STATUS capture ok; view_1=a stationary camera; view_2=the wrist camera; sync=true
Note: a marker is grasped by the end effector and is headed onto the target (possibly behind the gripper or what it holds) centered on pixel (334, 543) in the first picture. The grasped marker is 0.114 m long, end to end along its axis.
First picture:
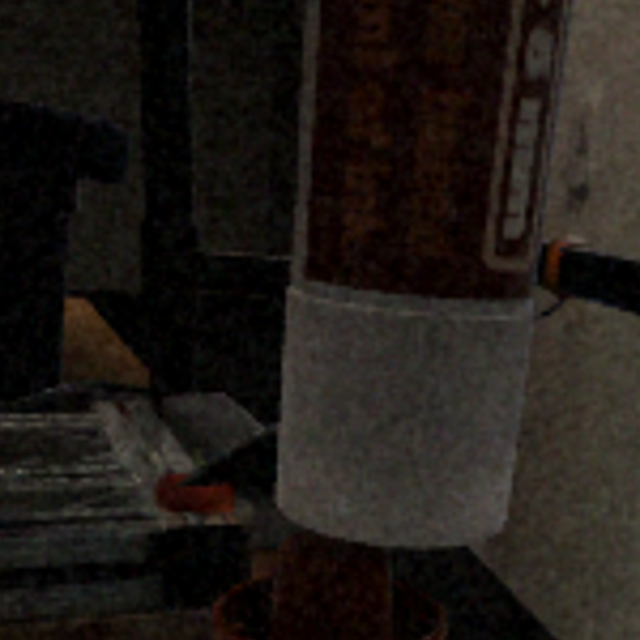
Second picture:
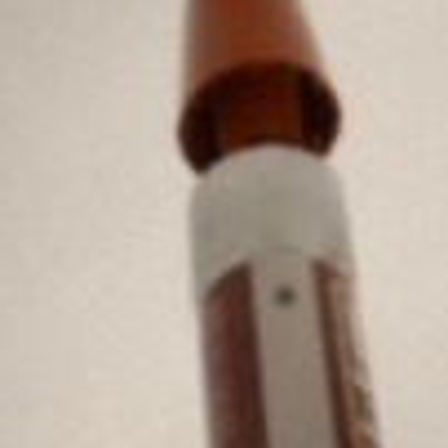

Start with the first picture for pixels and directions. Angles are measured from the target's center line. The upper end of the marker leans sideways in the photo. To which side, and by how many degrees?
Right, 1.8°

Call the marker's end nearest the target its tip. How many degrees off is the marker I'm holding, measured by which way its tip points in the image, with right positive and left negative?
-1.8°

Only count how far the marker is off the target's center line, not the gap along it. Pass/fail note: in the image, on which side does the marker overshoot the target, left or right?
Right
